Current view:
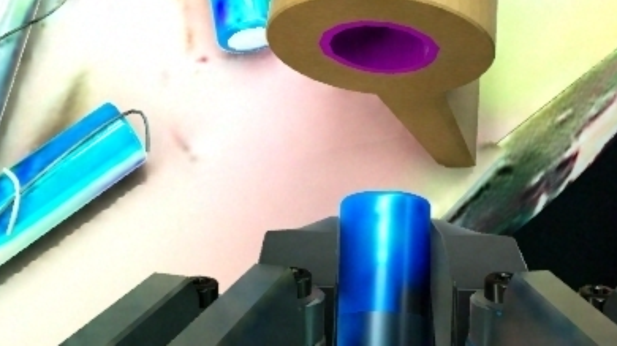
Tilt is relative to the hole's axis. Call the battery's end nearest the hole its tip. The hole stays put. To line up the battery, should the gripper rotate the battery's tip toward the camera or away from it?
Rotate the tip 4° away from the camera.

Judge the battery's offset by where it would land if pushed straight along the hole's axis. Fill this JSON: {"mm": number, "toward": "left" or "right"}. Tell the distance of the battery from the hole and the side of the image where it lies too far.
{"mm": 4.2, "toward": "right"}

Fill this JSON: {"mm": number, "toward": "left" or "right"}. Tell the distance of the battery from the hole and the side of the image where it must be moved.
{"mm": 4.2, "toward": "left"}

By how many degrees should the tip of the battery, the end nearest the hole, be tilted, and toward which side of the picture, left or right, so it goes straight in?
4° to the right

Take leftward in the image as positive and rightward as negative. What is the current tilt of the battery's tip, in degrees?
4°

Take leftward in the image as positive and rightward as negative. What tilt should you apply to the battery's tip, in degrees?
-4°
